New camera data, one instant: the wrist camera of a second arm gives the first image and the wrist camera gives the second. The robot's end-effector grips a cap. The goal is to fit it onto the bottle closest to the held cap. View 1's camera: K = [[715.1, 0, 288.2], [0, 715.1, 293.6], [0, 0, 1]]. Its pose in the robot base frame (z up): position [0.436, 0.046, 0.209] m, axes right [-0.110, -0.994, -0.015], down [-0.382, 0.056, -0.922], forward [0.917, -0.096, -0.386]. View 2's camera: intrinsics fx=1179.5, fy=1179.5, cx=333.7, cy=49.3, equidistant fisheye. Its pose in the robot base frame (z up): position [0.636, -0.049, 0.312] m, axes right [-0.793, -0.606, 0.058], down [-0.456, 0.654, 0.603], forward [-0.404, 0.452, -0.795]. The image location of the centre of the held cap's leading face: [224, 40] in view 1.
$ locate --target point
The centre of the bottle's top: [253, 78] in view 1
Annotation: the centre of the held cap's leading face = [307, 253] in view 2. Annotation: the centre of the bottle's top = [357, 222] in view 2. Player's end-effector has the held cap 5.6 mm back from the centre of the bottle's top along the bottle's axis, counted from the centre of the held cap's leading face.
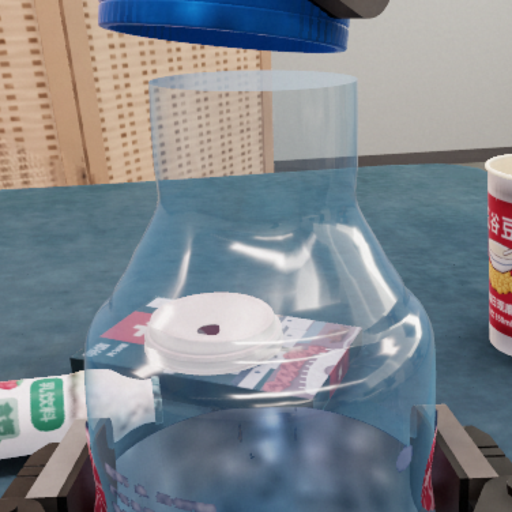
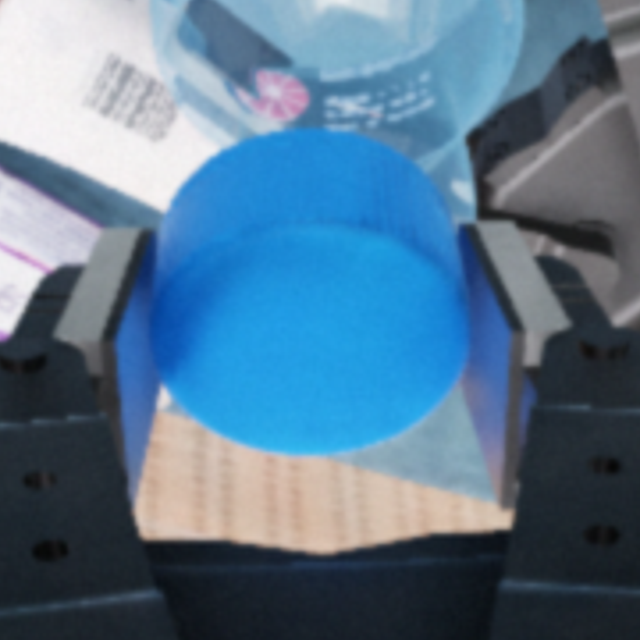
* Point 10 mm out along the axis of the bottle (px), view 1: [251, 12]
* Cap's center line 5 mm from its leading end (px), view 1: [226, 8]
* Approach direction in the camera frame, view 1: [0.02, 0.92, 0.39]
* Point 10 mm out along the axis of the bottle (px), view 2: [363, 275]
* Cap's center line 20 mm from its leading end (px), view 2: [310, 352]
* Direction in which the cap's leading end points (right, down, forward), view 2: [-0.04, -0.47, 0.88]
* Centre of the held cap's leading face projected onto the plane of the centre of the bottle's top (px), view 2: [306, 223]
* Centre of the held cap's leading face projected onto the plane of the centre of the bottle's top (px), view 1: [226, 75]
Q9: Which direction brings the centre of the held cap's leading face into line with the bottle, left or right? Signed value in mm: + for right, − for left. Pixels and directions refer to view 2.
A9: 7.2
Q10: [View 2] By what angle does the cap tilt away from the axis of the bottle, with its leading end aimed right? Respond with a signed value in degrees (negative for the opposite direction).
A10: 1
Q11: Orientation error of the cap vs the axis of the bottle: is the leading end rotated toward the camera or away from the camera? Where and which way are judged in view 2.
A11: Away
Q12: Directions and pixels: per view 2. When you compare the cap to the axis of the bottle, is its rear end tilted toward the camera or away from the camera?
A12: Toward
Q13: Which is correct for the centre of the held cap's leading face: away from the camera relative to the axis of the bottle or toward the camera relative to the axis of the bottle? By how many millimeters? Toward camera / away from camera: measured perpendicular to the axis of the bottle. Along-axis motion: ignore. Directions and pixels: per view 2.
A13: Toward, 0.6 mm
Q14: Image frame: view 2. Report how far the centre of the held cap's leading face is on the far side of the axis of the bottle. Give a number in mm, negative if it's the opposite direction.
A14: -0.6
